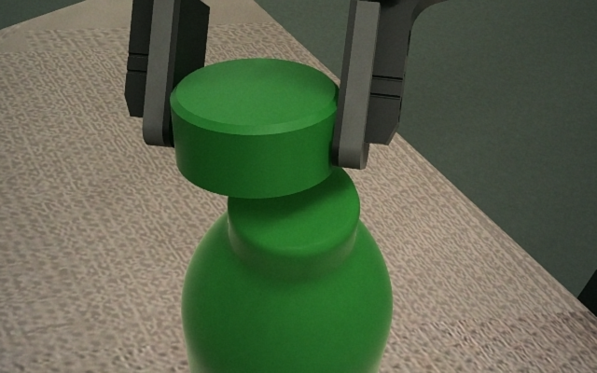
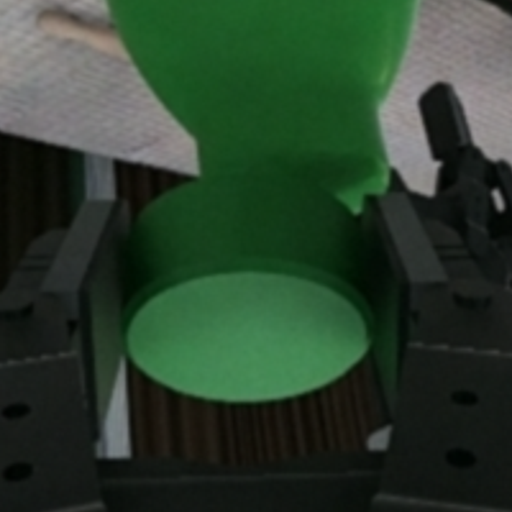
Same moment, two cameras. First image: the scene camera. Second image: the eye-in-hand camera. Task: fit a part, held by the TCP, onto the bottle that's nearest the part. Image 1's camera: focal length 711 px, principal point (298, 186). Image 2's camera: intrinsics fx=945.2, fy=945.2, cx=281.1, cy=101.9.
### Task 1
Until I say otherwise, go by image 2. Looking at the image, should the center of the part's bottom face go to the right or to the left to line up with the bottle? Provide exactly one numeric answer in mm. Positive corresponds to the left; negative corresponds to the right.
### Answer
-10.1
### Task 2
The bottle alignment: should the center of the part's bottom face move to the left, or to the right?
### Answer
Right
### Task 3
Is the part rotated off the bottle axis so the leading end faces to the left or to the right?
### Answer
Right
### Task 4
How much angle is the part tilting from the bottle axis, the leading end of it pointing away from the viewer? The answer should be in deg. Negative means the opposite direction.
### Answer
17
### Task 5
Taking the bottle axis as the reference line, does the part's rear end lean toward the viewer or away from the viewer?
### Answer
Toward
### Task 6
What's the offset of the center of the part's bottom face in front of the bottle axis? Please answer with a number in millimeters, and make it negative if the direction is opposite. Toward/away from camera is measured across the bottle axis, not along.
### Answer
3.9
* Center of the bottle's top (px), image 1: (294, 196)
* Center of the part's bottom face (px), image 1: (257, 153)
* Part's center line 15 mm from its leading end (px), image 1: (256, 98)
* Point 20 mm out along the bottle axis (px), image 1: (298, 142)
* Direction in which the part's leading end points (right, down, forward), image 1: [-0.01, 0.84, 0.54]
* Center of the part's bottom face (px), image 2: (246, 251)
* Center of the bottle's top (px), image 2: (298, 197)
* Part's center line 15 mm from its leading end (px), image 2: (247, 328)
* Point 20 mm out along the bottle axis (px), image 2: (314, 307)
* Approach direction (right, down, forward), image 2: [-0.13, -0.87, 0.47]
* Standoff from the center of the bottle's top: 10.0 mm
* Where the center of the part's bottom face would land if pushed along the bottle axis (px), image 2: (240, 197)
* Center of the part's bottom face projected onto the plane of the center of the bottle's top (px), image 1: (257, 179)
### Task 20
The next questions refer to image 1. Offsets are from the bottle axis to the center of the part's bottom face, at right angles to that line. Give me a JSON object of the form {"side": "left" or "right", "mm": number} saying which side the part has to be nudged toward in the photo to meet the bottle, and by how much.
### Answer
{"side": "right", "mm": 9.5}
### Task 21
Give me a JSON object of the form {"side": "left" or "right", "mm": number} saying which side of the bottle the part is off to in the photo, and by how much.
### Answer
{"side": "left", "mm": 9.5}
